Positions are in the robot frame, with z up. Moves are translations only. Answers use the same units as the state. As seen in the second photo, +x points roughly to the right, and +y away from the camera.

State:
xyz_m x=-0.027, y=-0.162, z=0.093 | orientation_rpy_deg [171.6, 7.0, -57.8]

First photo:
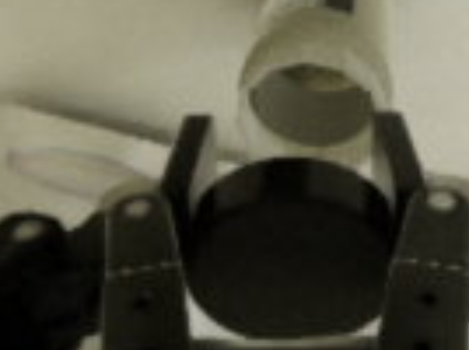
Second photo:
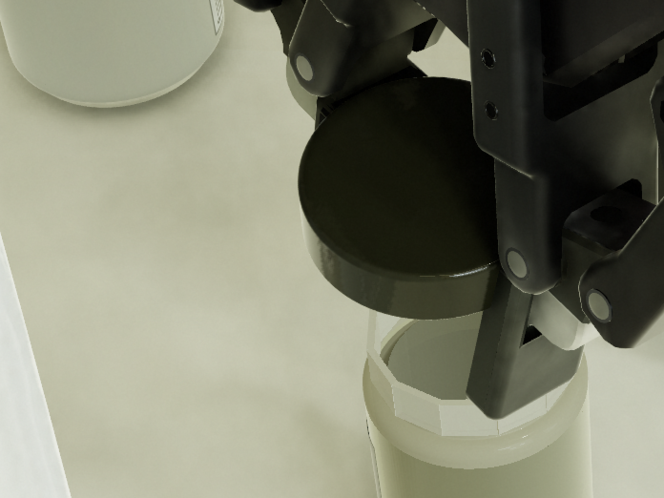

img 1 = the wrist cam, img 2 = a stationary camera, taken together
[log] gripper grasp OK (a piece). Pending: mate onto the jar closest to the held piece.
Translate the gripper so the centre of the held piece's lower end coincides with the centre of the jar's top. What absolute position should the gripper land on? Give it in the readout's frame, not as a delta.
x=-0.022, y=-0.159, z=0.061
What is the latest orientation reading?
[171.6, 7.0, -57.8]
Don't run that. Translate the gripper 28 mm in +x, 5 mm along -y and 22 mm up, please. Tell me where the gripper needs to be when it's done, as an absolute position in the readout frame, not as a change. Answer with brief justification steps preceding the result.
Now at x=-0.027, y=-0.162, z=0.093
Move by x=0.028, y=-0.005, z=0.022
x: -0.027 + 0.028 = 0.001
y: -0.162 - 0.005 = -0.167
z: 0.093 + 0.022 = 0.115
So: x=0.001, y=-0.167, z=0.115
